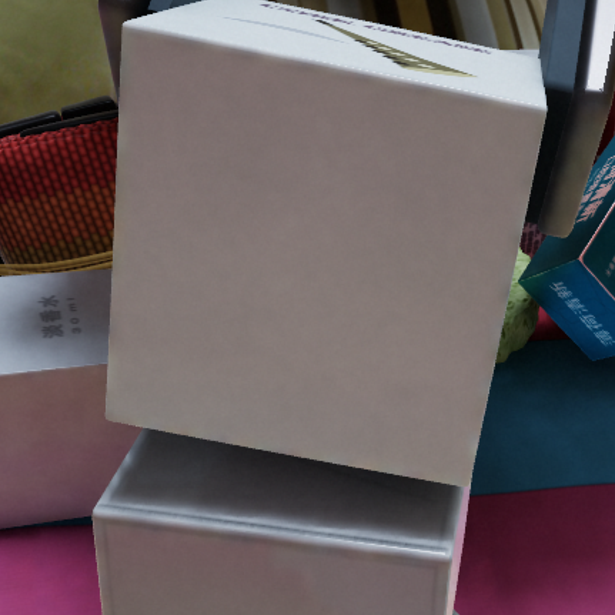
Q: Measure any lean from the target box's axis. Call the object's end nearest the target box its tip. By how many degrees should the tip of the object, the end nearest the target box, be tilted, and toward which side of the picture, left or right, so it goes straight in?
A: 6.2° to the right
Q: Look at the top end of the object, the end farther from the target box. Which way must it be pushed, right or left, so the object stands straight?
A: Left
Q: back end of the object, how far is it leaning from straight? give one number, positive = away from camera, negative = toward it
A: +6.7°
